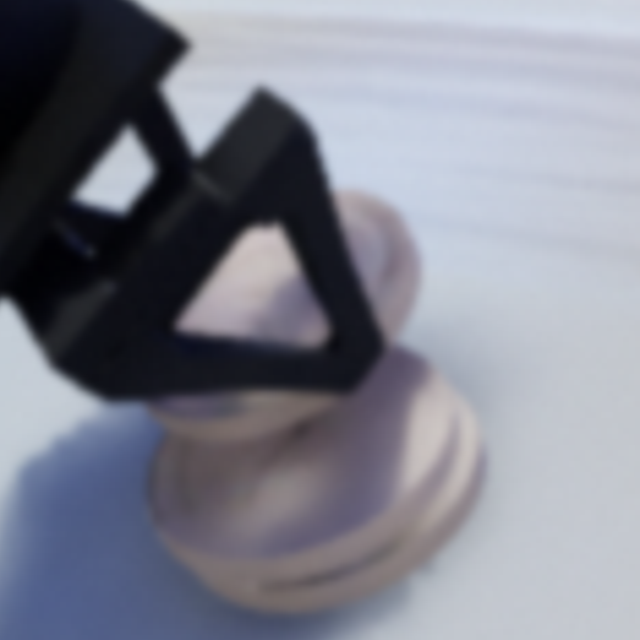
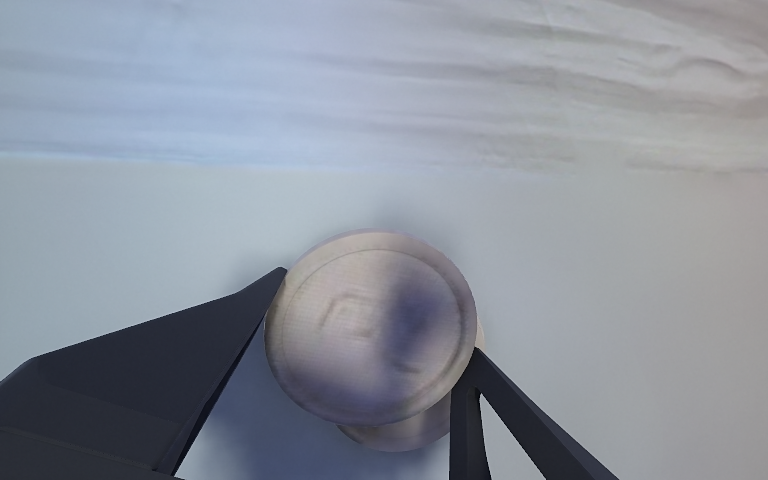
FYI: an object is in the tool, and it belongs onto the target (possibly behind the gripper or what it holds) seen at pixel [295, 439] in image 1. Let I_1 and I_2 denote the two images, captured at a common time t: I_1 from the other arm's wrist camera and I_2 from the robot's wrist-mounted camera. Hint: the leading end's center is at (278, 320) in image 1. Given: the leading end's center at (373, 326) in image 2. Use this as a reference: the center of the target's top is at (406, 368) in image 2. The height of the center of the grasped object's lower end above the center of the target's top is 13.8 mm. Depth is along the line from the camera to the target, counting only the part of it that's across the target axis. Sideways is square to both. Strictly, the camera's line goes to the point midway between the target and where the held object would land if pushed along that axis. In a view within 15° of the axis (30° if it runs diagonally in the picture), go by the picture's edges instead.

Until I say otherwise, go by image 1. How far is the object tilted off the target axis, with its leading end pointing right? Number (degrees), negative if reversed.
9

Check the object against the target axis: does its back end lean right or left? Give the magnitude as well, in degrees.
Left, 9 degrees

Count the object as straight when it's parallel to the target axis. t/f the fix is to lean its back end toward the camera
false

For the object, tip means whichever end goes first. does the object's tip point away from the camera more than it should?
yes

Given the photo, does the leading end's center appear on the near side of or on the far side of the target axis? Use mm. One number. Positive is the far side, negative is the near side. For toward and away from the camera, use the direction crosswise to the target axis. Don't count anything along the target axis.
30

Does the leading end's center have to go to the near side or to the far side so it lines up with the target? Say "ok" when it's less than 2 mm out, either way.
Near side
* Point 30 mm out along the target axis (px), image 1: (257, 342)
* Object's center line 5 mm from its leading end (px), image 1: (270, 306)
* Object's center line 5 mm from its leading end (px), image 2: (374, 332)
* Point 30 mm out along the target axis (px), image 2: (429, 406)
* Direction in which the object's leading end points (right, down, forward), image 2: [-0.13, -0.23, 0.97]
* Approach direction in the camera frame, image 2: [-0.20, -0.07, 0.98]
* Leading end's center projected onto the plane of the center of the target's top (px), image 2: (367, 315)
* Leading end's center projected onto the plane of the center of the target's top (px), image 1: (294, 362)

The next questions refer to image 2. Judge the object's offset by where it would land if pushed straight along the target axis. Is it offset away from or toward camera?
Toward

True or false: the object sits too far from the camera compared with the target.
False

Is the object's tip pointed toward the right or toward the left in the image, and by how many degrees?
Toward the right, 8°
